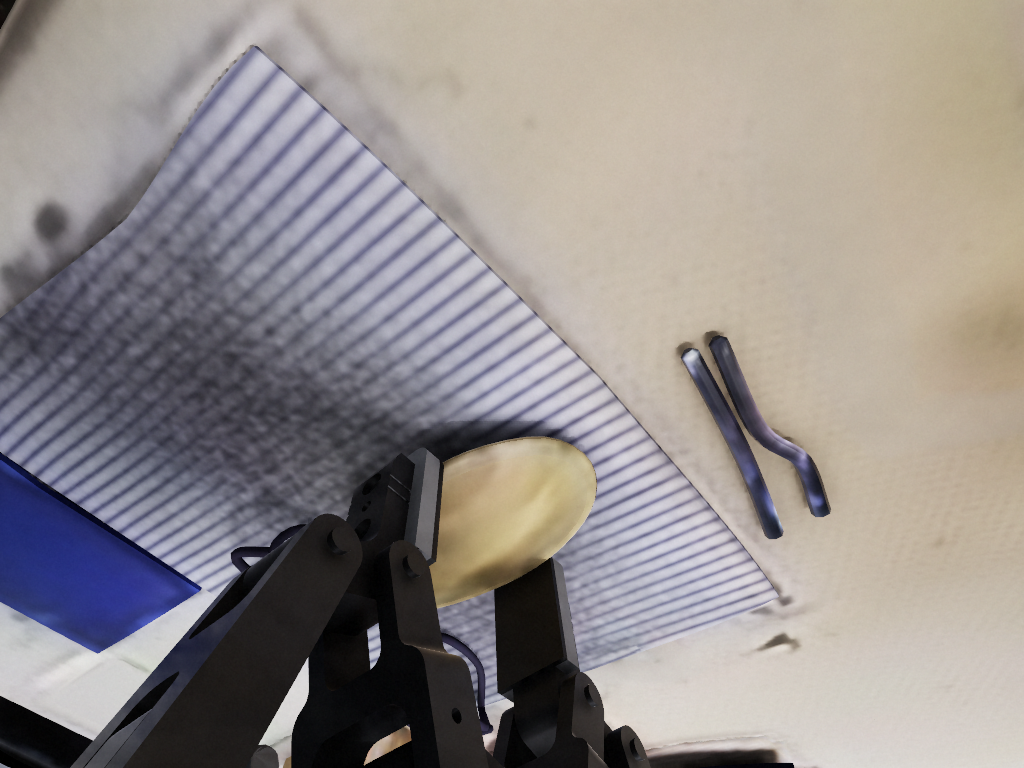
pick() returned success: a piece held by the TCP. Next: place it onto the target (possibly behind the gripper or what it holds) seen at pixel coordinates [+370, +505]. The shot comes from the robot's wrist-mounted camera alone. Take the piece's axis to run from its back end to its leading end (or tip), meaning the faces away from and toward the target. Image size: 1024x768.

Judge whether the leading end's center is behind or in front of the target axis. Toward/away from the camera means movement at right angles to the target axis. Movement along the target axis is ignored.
in front

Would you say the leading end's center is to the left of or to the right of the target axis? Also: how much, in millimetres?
31.9 mm right

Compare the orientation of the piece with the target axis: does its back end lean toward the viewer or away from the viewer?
toward

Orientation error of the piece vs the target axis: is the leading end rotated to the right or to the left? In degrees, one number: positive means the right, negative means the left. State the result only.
-10

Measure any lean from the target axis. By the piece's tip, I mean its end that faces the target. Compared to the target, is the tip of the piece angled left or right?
Left.
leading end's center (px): (474, 520)
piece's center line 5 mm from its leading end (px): (476, 531)
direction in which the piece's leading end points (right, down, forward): [-0.13, -0.46, 0.88]
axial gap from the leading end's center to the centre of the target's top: 10.9 mm
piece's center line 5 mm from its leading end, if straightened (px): (472, 533)
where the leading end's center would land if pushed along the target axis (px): (479, 494)
